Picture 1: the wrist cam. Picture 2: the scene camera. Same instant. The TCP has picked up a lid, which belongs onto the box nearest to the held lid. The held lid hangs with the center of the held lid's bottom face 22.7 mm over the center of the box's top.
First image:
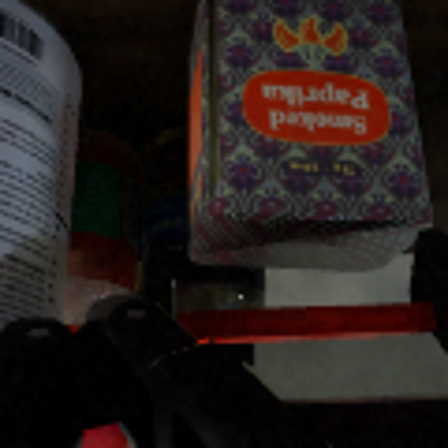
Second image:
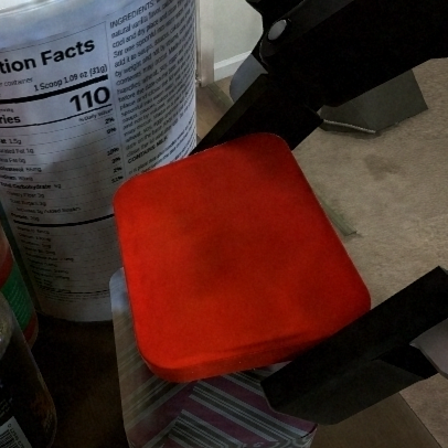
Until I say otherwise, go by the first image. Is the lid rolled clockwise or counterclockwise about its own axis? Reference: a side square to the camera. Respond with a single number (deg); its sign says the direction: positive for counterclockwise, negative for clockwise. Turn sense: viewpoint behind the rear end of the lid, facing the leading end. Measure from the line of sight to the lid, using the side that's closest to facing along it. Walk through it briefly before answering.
Across its leading end, its midline runs from (174, 317) to (404, 309)
Square to the camera, that would run from (176, 319) to (414, 307)
So it's rolled about 15° clockwise
Answer: -15
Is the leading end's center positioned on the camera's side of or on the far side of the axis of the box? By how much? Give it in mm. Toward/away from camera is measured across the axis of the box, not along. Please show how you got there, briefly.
The first image: leading end at (291, 313), box at (302, 244)
The second image: leading end at (220, 256), box at (198, 337)
Let g be the gap along the axis, d the offset away from the first image's camera, and s the offset to the right in the first image
s ≈ -4.3 mm
In the first image it looks 18.3 mm out along the axis: 0.93 g + 0.36 d = 18.3
In the second image it looks 5.2 mm across the axis (right is positive): -0.89 d + 0.46 s = 5.2
Solving: g = 22.8 mm, d = -8.1 mm
Answer: camera's side, 8.1 mm
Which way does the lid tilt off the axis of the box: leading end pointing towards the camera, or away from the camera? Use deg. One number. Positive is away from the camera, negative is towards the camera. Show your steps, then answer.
If it were straight, the lid would be seen about 75° from end-on
It's seen about 86° from end-on
Its rear end leans 86 - 75 = 11° away from the camera, so its leading end points towards the camera
Answer: -11
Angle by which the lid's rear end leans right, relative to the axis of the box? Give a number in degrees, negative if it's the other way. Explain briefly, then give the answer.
Leading end at (291, 313)
10 mm back along its center line: (294, 351)
If it were straight, that would be at (293, 350)
The difference has a component of 0.5 px right
At about 3.87 px/mm, that's 0.5 / 3.87 = 0.1 mm
Its rear end leans asin(0.1 / 10) = 1° that way, so its leading end points left
Answer: 1
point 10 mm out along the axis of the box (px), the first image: (304, 276)
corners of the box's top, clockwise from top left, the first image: (203, 208), (444, 217), (379, 271), (188, 265)
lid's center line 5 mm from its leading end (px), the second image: (217, 242)
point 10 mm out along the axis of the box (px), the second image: (197, 313)
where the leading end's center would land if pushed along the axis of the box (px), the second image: (217, 315)
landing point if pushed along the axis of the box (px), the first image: (286, 234)
